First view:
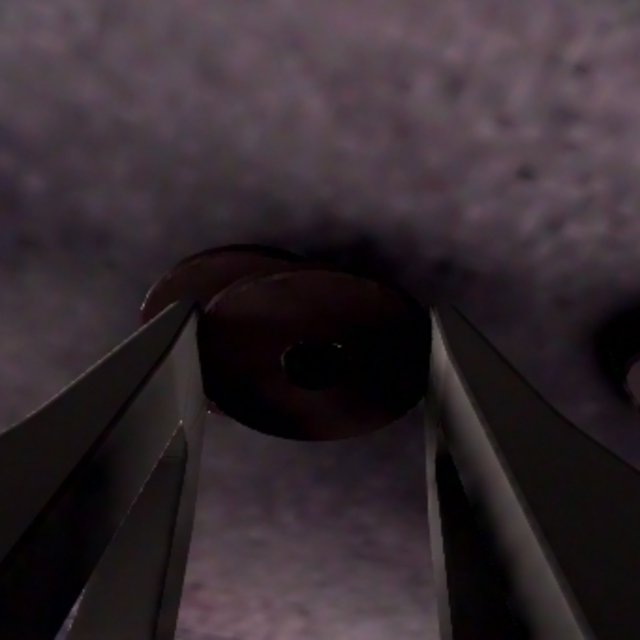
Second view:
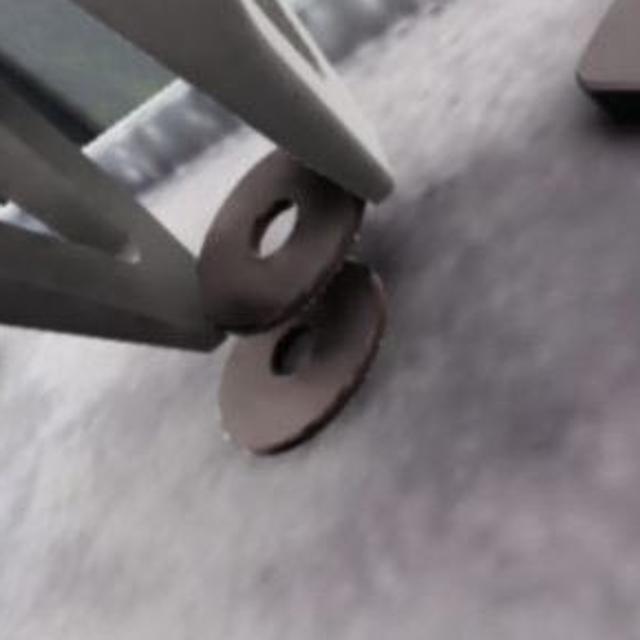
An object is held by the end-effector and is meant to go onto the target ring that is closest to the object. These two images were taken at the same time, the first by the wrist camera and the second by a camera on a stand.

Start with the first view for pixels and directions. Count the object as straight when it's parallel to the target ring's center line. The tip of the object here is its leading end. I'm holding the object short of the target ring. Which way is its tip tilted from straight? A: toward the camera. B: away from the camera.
A
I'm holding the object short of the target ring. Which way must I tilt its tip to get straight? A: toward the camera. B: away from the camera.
B
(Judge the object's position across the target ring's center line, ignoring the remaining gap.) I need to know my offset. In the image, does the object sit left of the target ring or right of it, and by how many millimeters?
Right of it, 8.5 mm
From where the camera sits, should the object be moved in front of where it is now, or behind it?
behind
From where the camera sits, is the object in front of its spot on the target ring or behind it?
in front
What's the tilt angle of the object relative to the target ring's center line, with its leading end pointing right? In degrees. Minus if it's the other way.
0
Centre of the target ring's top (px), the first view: [249, 342]
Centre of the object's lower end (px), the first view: [316, 352]
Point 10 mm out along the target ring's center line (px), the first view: [242, 395]
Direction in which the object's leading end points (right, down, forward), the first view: [-0.04, -0.63, 0.78]
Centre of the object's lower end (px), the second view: [283, 236]
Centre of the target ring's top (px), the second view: [293, 349]
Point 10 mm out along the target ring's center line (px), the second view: [238, 310]
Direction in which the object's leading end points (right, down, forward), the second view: [0.64, 0.47, 0.60]
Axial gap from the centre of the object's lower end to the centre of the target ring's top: 9.9 mm
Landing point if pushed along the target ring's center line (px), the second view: [334, 275]
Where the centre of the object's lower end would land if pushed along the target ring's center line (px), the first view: [318, 301]
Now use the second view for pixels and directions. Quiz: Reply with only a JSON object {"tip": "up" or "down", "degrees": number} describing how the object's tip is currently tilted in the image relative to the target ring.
{"tip": "up", "degrees": 3}
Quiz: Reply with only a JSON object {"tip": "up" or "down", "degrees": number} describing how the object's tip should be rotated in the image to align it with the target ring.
{"tip": "down", "degrees": 3}
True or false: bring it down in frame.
True
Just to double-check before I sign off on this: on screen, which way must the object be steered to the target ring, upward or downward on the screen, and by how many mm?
Downward, 11.2 mm
